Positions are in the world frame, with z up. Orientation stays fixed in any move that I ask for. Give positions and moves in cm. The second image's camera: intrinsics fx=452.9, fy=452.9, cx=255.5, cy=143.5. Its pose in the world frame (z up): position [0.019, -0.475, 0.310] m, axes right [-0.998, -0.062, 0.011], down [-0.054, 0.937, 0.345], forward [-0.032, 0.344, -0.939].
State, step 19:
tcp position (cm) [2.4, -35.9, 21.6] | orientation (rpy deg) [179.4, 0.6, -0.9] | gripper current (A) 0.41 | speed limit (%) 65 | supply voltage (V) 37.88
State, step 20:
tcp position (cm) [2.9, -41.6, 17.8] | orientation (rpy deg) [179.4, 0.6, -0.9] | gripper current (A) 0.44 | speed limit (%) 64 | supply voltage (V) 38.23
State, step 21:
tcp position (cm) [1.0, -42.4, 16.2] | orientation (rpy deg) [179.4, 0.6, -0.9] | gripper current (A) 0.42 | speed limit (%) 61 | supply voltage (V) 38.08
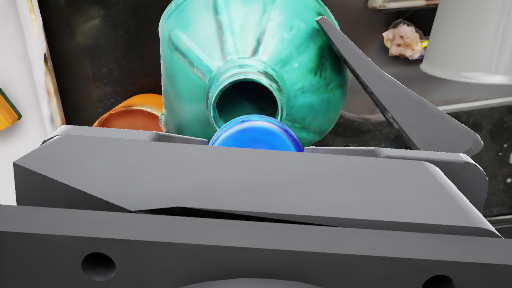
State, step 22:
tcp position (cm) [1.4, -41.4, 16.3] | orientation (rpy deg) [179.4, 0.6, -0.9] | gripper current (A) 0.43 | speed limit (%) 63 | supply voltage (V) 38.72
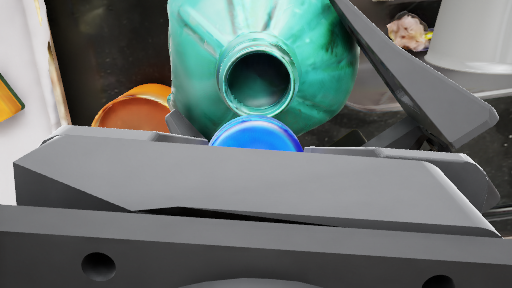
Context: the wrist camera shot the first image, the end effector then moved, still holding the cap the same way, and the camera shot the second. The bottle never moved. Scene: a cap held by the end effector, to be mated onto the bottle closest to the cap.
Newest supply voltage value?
38.72 V
